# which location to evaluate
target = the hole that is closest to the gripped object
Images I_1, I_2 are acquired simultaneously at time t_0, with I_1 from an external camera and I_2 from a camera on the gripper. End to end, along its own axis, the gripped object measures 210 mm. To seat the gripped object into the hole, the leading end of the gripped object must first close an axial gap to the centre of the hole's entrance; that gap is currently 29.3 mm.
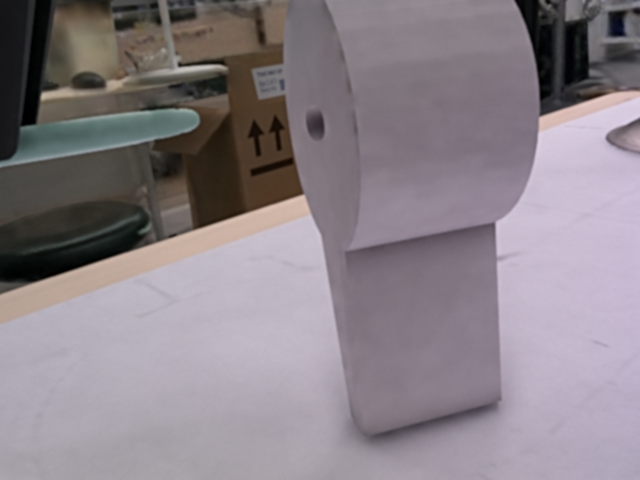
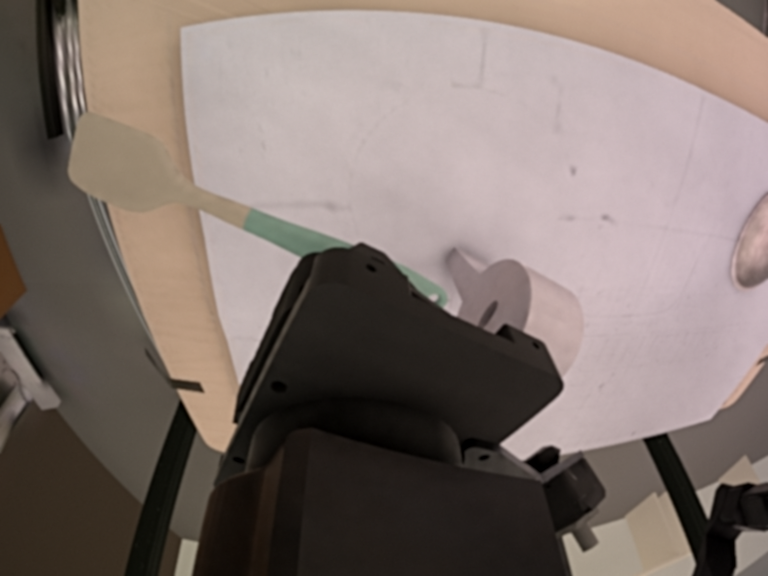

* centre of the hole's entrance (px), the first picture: (314, 123)
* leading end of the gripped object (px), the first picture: (199, 118)
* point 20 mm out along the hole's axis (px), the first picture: (239, 134)
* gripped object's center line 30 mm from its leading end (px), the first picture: (73, 137)
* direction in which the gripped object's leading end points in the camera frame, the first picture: [0.96, -0.19, 0.20]
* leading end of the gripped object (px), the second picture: (446, 303)
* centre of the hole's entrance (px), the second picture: (487, 315)
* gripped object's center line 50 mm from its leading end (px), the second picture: (358, 265)
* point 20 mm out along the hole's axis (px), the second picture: (459, 303)
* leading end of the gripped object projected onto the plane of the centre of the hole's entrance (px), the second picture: (489, 322)
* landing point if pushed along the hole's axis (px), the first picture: (312, 102)

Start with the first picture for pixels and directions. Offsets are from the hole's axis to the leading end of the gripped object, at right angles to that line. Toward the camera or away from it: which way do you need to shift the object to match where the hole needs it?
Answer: Away

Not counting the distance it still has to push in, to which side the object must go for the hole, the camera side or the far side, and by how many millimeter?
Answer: To the far side, 1 mm.

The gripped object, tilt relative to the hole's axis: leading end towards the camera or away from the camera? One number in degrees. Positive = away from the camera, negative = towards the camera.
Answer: -1

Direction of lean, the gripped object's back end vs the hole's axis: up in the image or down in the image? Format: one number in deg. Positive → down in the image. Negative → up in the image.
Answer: +1

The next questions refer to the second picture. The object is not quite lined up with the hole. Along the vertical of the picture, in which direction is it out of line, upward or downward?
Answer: Downward

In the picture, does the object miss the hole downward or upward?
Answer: It misses downward in the picture.

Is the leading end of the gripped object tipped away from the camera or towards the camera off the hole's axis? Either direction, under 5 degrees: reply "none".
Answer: none
